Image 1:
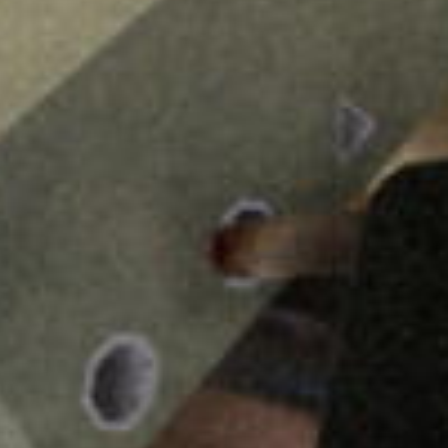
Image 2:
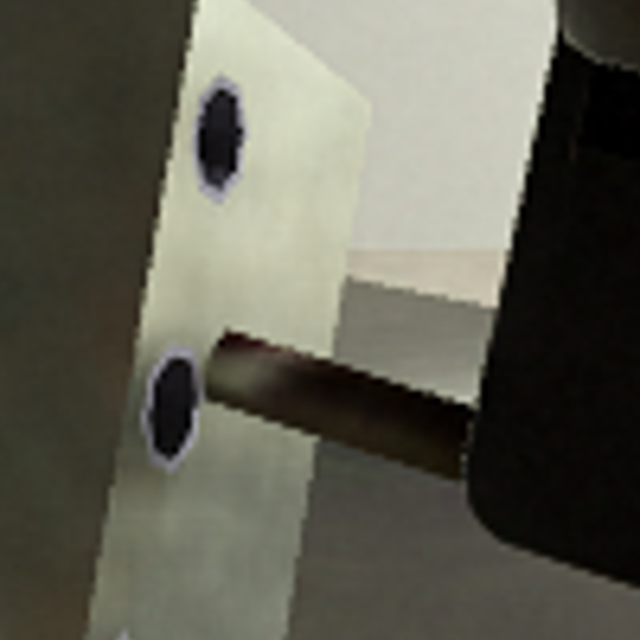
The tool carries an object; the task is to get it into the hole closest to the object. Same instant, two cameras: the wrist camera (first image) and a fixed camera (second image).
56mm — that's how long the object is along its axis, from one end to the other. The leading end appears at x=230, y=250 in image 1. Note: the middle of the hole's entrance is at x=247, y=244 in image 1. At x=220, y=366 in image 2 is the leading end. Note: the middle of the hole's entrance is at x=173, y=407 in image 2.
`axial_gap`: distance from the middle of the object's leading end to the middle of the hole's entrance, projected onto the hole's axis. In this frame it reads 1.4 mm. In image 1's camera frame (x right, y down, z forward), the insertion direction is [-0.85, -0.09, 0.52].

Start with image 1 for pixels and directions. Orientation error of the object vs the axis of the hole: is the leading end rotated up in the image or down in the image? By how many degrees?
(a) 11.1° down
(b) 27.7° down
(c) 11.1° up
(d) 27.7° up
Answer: a

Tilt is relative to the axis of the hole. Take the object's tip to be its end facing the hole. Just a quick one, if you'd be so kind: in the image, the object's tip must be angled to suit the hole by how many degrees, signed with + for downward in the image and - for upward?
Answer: -11.1°

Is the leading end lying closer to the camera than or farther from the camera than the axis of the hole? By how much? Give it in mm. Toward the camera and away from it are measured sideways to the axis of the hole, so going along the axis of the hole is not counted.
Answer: closer, 3.3 mm

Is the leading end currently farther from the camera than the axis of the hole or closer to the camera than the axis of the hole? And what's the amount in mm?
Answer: closer, 3.3 mm

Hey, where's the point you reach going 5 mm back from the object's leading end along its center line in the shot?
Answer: x=285, y=245

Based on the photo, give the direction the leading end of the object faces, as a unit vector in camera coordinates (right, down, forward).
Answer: [-0.89, 0.09, 0.45]

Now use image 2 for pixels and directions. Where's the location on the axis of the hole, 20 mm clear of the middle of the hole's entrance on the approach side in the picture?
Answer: x=521, y=446

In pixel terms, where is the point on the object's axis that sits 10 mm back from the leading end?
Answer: x=386, y=419

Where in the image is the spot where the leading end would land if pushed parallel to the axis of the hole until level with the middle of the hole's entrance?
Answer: x=196, y=363

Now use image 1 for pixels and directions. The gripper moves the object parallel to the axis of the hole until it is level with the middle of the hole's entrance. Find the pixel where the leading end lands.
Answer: x=216, y=248

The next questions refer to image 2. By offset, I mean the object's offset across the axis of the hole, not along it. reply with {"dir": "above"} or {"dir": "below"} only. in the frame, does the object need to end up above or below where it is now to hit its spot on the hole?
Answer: {"dir": "below"}

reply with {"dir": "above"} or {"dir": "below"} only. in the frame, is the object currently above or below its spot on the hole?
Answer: {"dir": "above"}

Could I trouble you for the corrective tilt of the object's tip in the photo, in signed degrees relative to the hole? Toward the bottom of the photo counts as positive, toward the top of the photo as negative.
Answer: +11.0°

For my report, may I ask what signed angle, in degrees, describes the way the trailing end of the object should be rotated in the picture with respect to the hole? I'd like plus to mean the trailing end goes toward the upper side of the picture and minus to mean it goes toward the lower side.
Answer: +11.0°

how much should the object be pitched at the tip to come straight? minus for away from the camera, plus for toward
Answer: -3.9°

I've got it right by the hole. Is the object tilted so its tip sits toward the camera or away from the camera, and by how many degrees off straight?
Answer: Tip toward the camera, 3.9°
